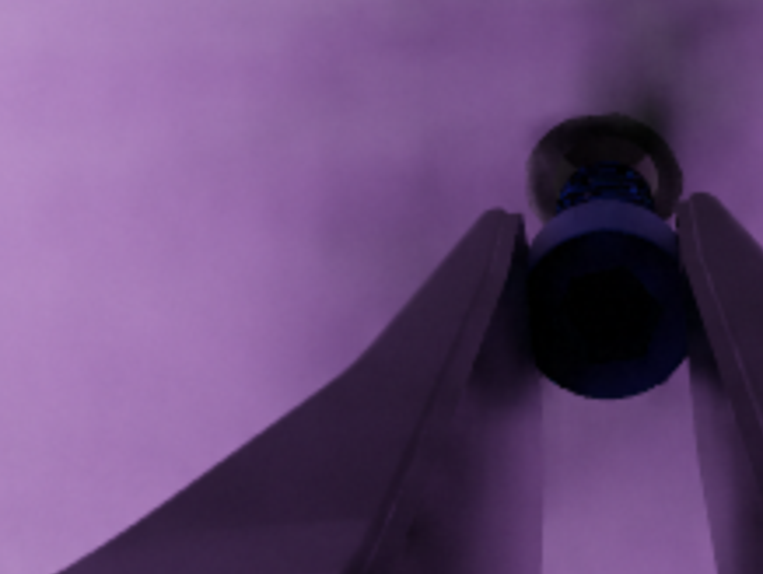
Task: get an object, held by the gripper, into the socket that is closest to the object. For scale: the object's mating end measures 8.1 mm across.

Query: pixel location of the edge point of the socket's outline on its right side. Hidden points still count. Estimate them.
(658, 181)
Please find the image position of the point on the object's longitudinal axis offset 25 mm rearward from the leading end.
(607, 302)
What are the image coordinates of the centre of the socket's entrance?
(606, 182)
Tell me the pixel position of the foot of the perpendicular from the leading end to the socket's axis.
(606, 203)
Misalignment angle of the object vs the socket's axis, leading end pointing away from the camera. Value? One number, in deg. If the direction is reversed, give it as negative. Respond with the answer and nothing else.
12
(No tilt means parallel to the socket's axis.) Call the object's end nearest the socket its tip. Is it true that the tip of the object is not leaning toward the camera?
Yes
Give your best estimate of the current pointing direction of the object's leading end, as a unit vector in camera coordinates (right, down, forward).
[0.02, -0.23, 0.97]
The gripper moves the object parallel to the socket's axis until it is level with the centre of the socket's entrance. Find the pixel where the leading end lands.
(605, 186)
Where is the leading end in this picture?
(606, 206)
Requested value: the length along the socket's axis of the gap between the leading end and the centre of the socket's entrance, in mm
4 mm
